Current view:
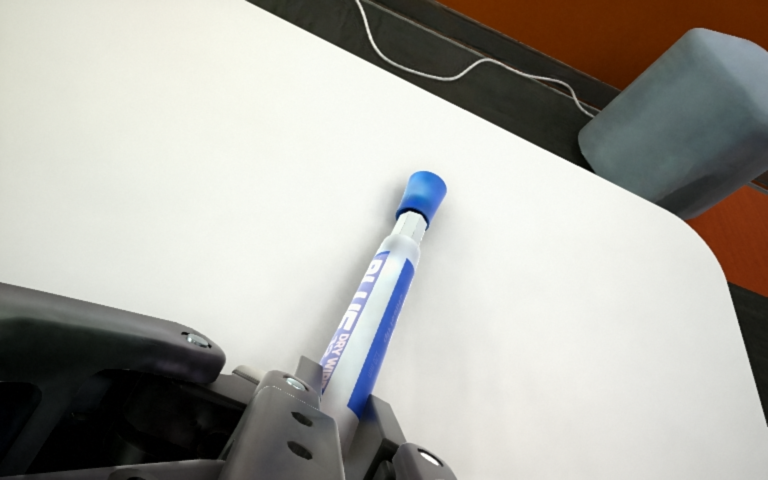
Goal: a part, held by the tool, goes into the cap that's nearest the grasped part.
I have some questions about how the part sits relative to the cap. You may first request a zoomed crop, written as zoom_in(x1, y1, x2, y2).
zoom_in(350, 150, 500, 300)
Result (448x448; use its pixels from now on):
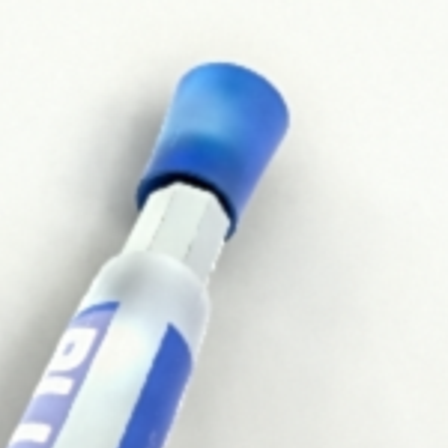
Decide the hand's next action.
Swing the part's tail end 11° further from the camera, pivoting on its leading end. Shift the part 0.7 mm to the left and 2.0 mm further from the camera. Then guide it straight in.
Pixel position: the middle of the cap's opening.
[186, 209]
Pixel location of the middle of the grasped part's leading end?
[186, 221]
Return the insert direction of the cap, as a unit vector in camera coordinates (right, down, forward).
[0.35, -0.70, 0.62]
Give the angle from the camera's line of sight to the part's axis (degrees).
37°
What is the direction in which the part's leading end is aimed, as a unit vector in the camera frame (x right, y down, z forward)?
[0.29, -0.58, 0.76]
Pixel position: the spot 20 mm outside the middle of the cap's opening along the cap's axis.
[141, 307]
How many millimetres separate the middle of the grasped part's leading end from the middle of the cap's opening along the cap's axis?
3.9 mm
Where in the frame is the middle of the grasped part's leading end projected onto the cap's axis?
[177, 227]
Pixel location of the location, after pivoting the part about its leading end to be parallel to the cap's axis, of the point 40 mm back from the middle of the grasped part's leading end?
[89, 436]
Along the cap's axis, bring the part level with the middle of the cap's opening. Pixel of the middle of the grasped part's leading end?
[194, 203]
